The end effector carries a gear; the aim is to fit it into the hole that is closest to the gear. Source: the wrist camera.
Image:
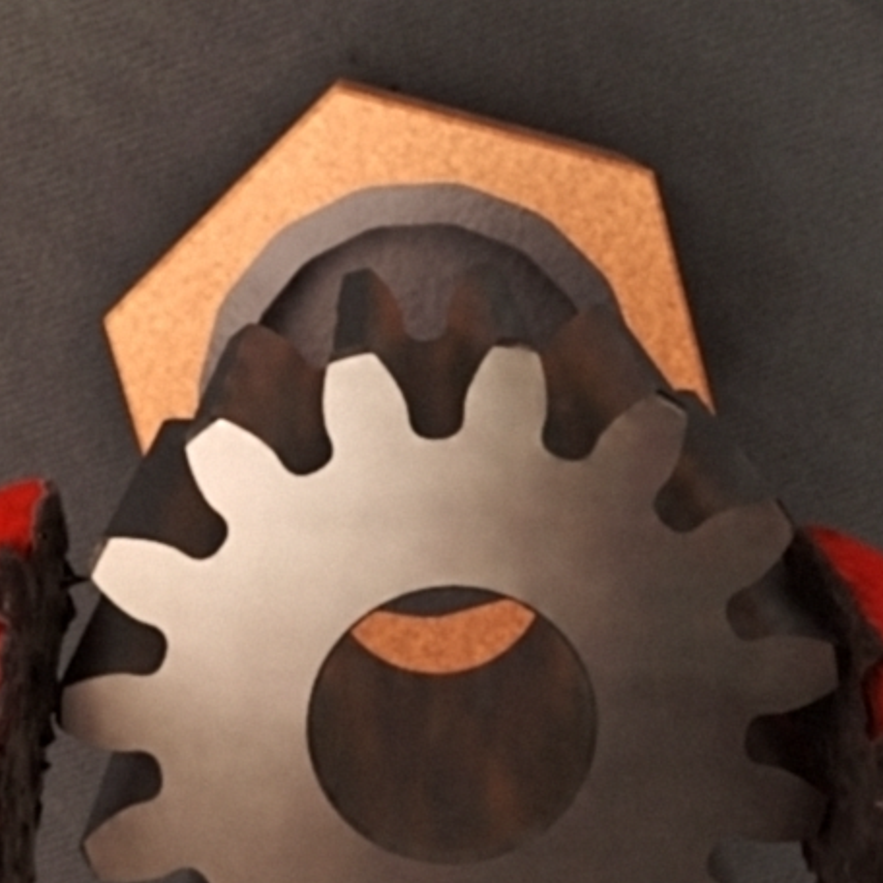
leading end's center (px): [437, 565]
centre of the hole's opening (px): [421, 401]
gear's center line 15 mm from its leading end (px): [445, 649]
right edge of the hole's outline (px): [602, 400]
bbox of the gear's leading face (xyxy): [127, 262, 743, 859]
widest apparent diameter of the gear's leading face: 615 px
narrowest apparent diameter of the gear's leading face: 594 px
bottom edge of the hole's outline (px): [421, 578]
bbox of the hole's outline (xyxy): [241, 224, 600, 577]
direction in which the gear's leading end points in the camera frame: [-0.02, -0.11, 0.99]

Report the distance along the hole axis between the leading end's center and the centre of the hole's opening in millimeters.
Unclear when looking along the axis: about 77 to 99 mm. A look from the side would settle it.
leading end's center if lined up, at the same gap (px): [456, 701]
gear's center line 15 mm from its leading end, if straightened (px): [447, 646]

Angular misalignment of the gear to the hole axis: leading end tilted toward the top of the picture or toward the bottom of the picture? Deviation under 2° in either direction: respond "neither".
neither

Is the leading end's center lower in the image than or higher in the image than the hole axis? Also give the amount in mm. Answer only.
9.6 mm higher
